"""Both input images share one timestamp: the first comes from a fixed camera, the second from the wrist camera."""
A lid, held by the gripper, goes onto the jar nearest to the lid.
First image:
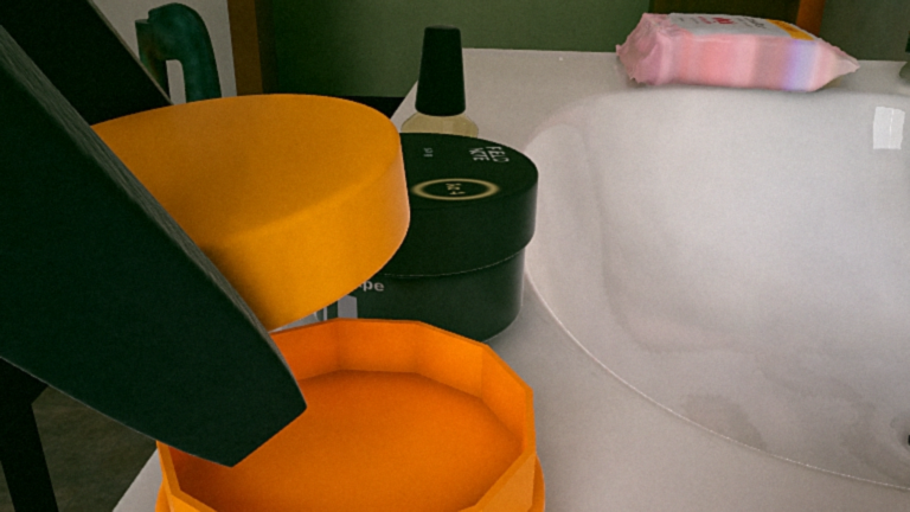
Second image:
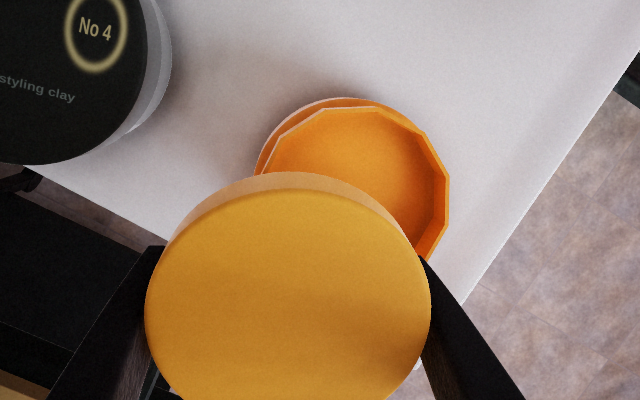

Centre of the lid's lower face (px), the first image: [205, 243]
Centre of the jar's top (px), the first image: [352, 408]
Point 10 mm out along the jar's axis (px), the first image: [349, 360]
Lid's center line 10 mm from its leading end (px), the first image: [191, 192]
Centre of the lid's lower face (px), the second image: [289, 293]
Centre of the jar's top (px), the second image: [354, 206]
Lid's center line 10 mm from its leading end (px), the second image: [290, 312]
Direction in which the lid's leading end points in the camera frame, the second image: [-0.08, -0.34, 0.94]
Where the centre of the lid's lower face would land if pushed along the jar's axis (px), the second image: [288, 261]
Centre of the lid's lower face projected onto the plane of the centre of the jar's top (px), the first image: [222, 368]

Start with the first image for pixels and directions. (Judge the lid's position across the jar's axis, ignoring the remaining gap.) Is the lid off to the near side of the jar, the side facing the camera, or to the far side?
far

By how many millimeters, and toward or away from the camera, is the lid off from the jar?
18.5 mm away from the camera.

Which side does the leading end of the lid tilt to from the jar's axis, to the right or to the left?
Right

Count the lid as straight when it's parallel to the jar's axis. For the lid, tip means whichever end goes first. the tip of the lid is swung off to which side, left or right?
right

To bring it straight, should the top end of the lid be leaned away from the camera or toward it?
Lean it 2 degrees away from the camera.

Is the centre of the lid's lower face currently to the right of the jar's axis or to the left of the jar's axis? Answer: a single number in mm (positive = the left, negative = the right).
22.7

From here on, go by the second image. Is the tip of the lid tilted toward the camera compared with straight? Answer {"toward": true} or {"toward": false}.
{"toward": true}

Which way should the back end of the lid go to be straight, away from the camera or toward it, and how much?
Toward the camera, 7 degrees.

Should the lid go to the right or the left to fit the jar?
It should go to the right.

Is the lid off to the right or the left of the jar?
It's off to the left.
